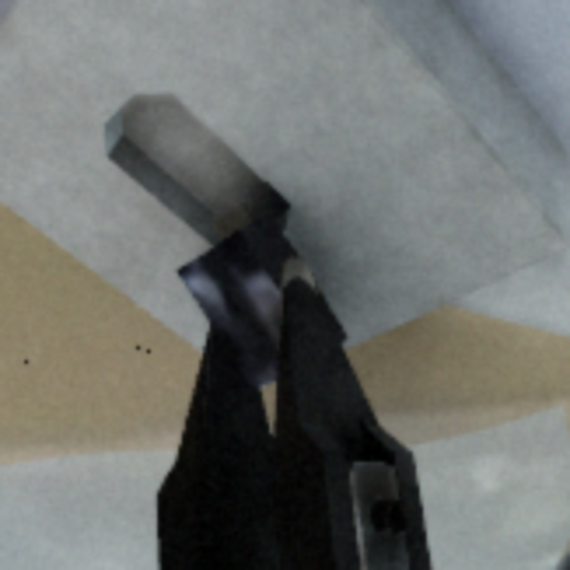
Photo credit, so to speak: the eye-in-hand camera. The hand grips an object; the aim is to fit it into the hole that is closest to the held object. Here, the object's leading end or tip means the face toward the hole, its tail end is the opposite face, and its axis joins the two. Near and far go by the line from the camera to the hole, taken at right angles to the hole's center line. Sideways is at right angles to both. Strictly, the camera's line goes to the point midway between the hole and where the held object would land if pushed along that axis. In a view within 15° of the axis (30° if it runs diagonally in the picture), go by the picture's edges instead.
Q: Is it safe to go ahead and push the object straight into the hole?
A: No. Tilt the object's tail end 24 degrees right and 7 degrees away from the camera, pivoting on its leading end. Shift the object 22.2 mm left and 9.8 mm toward the camera. Then push it straight in.
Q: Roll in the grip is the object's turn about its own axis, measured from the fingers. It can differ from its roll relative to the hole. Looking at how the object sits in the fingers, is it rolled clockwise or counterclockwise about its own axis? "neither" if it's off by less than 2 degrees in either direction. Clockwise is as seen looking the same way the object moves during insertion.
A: neither
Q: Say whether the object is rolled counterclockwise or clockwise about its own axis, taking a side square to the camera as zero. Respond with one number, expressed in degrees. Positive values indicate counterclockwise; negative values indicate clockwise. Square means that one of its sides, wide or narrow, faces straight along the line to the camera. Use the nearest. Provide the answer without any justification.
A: -7
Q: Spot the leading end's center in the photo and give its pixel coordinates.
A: [286, 285]
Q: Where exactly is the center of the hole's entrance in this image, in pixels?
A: [197, 180]
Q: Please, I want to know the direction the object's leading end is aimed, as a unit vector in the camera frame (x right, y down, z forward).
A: [0.50, -0.42, 0.76]
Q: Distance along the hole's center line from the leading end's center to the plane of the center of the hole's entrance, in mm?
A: 6.4 mm
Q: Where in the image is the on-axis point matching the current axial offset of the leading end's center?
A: [186, 202]
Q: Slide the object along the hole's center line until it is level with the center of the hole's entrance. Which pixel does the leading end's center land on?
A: [293, 262]
